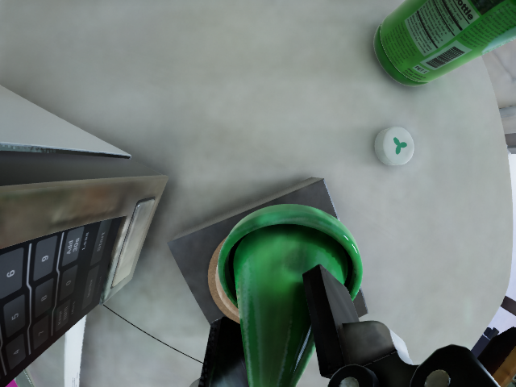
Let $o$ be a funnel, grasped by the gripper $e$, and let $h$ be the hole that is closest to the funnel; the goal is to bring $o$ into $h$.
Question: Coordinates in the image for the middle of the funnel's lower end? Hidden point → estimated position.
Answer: (290, 268)
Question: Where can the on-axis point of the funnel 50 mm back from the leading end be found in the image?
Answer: (278, 349)
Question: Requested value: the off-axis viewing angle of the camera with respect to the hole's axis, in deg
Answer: 25°
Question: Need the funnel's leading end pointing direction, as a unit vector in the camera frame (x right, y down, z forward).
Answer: [0.18, -0.33, 0.93]
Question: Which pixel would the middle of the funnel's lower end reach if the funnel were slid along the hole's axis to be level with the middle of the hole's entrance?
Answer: (283, 247)
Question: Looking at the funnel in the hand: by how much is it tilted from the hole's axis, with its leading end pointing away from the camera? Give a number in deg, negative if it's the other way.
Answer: -13
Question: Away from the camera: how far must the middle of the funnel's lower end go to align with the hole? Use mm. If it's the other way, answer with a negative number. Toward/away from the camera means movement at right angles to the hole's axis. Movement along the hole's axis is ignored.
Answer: 21.0
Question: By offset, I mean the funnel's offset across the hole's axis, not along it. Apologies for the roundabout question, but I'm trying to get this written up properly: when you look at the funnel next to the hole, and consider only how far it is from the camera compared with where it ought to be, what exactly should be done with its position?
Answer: Move it farther from the camera
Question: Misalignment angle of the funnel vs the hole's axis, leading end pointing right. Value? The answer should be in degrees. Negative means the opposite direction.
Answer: 13
